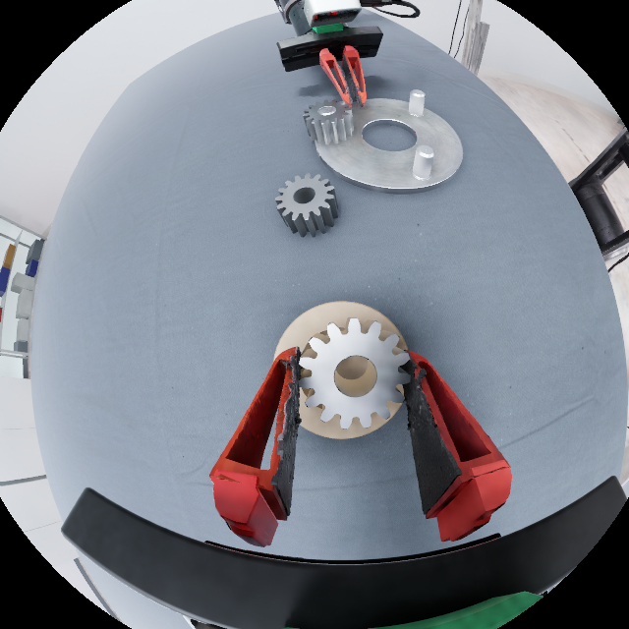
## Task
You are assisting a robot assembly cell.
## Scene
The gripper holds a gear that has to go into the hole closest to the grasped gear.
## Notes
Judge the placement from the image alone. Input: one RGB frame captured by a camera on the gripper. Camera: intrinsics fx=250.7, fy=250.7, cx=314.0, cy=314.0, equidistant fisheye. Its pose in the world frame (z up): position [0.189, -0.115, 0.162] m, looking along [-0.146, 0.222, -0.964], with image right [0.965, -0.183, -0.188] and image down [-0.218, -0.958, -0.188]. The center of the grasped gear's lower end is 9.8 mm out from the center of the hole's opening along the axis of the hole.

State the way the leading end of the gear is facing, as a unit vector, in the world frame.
[-0.06, 0.19, -0.98]
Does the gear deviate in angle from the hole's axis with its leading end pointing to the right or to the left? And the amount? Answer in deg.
5.7° left
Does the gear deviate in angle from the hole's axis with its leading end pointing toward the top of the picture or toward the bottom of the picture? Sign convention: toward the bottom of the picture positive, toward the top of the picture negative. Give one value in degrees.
-10.3
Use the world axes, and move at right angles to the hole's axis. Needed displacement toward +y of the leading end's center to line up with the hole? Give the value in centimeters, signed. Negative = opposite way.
-0.23
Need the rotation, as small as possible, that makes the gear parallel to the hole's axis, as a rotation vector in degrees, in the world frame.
[-11, -4, 0]
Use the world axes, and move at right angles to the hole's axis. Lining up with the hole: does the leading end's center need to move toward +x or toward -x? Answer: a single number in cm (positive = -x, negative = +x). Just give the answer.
0.66
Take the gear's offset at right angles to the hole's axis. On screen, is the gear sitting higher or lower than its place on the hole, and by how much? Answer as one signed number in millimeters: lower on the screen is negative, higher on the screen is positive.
+3.4 mm
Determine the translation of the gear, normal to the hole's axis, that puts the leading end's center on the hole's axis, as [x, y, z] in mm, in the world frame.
[-6.6, -2.3, 0.0]
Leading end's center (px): (351, 363)
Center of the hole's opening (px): (340, 370)
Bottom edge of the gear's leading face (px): (350, 407)
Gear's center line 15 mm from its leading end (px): (353, 370)
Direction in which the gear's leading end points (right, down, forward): [0.09, 0.01, 1.00]
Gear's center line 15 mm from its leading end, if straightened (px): (349, 363)
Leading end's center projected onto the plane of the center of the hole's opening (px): (352, 363)
